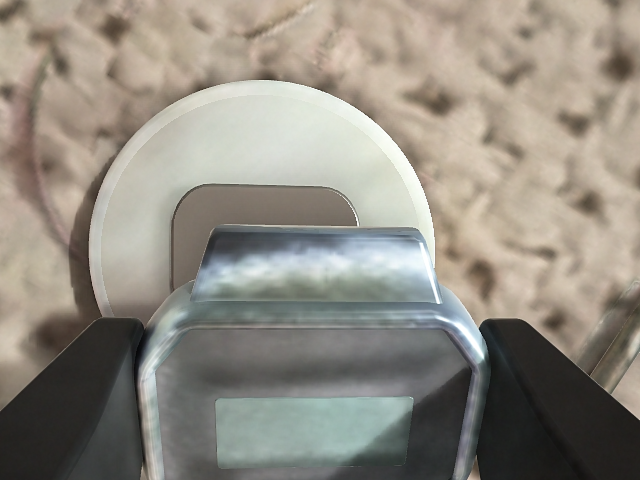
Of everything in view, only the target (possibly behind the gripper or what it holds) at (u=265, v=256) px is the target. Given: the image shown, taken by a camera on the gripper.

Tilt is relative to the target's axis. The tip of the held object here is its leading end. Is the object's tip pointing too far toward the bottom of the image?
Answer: No
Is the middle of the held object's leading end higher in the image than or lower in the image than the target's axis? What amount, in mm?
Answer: lower, 9.8 mm
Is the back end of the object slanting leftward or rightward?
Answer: It slants rightward.
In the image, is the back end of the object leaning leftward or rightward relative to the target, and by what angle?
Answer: Rightward, 2°
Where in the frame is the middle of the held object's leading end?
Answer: [310, 383]
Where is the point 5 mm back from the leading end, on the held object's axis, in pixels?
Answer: [313, 413]
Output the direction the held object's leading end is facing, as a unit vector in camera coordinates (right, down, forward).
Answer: [-0.06, -0.40, 0.91]
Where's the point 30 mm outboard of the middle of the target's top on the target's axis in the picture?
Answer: [246, 300]
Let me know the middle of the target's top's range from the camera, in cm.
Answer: 9.0 cm
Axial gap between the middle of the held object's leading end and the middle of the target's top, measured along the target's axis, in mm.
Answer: Hard to tell when looking along the axis: roughly 22 to 33 mm. A side view would help.
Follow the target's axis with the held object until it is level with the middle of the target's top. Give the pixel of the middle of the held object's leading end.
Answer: [308, 316]
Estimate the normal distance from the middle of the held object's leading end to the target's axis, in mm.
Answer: 11.9 mm
